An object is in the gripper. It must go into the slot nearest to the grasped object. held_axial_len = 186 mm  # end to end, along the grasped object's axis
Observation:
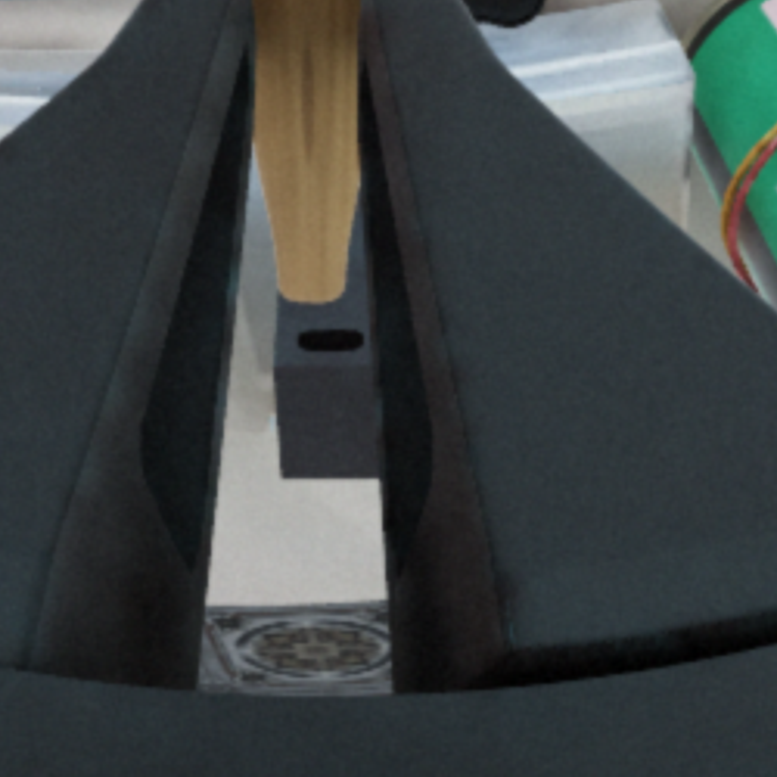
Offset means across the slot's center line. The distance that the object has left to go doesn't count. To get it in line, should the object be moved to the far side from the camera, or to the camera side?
To the far side from the camera, 9.1 mm.
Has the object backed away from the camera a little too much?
No
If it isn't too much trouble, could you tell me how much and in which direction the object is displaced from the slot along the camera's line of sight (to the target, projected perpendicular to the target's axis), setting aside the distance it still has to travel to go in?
9.1 mm toward the camera
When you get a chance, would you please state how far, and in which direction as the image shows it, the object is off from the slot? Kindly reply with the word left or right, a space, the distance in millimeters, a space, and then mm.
left 2.8 mm
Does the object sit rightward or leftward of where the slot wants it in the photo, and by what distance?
Leftward, 2.8 mm
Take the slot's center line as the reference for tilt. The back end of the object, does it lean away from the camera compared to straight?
No
